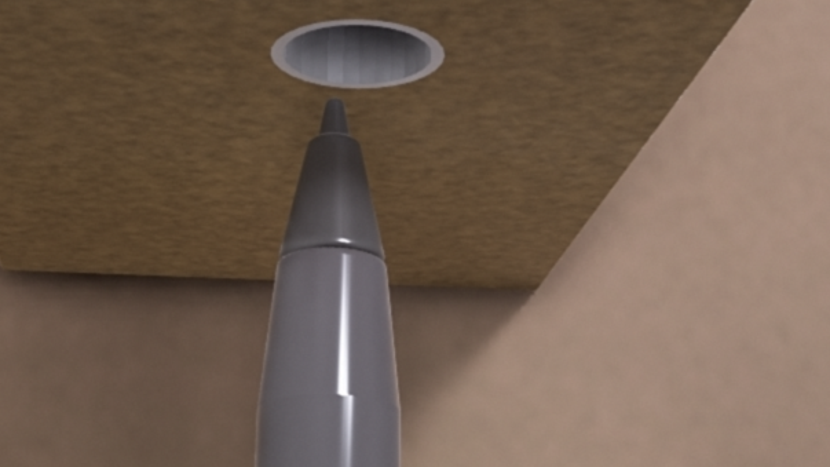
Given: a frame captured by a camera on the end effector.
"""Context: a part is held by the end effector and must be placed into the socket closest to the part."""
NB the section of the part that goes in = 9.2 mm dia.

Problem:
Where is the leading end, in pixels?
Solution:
(334, 97)
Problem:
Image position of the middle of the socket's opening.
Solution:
(357, 55)
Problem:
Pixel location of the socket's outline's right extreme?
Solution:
(432, 56)
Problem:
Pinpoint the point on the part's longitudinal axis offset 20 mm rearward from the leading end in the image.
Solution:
(329, 381)
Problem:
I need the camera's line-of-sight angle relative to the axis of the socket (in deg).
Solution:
67°
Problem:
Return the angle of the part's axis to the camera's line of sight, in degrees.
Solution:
66°
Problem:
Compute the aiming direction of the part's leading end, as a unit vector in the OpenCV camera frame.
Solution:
[0.02, -0.94, 0.34]
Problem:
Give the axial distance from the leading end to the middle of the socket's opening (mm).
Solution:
3 mm
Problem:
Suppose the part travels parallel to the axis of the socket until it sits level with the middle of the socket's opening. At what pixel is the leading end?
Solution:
(335, 55)
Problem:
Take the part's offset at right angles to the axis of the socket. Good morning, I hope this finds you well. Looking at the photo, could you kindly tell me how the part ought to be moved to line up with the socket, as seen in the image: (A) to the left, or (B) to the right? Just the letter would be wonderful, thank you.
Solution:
B
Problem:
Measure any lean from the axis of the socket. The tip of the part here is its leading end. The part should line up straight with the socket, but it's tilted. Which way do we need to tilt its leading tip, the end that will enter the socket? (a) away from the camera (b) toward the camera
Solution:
b
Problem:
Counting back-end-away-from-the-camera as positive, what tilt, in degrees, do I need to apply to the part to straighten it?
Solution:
3 degrees
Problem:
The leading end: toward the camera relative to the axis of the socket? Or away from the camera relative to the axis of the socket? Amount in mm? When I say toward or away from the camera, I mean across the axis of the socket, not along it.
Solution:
0 mm
